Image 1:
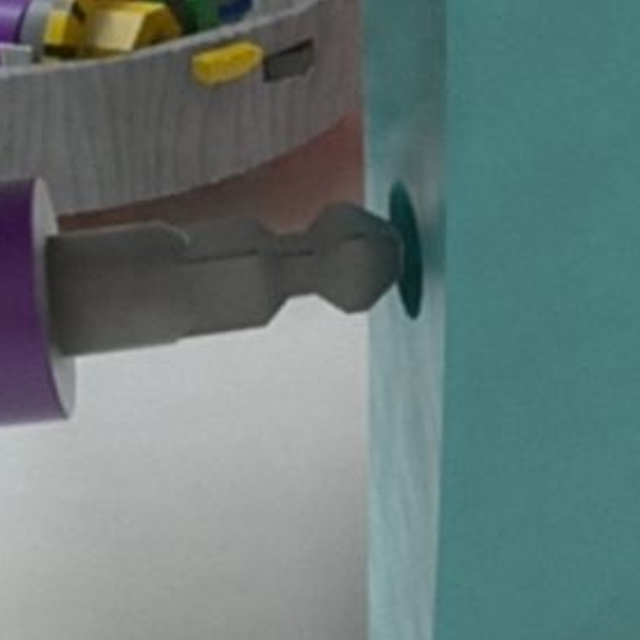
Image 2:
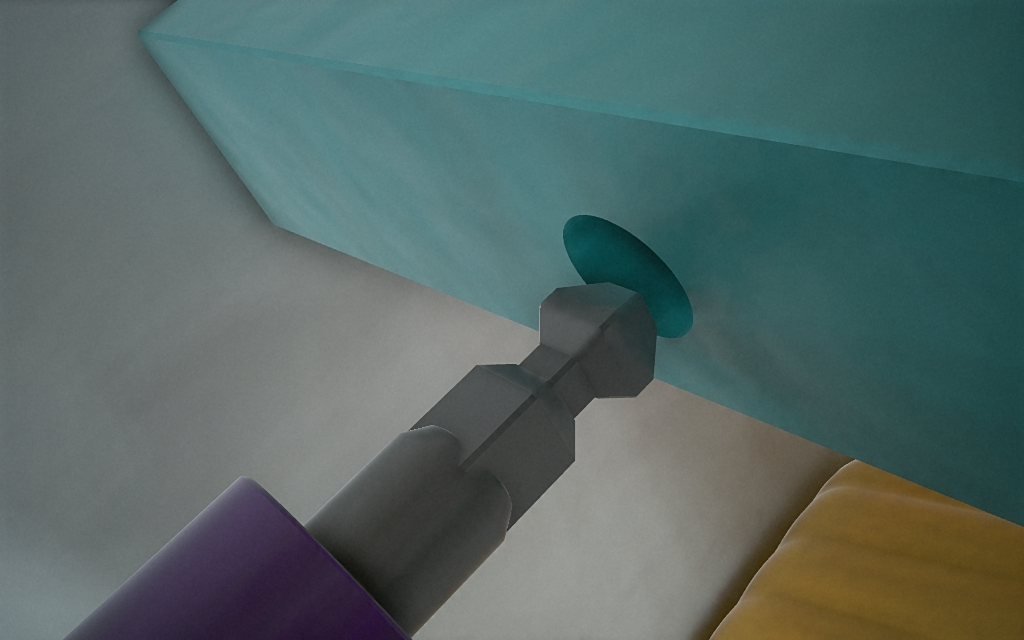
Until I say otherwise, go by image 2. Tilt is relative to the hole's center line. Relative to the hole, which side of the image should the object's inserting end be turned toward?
Left
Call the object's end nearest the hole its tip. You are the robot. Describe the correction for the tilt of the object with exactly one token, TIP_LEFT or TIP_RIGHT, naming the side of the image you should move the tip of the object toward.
TIP_LEFT
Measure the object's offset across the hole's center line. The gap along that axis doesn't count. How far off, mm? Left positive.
-2 mm
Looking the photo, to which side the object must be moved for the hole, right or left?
Left
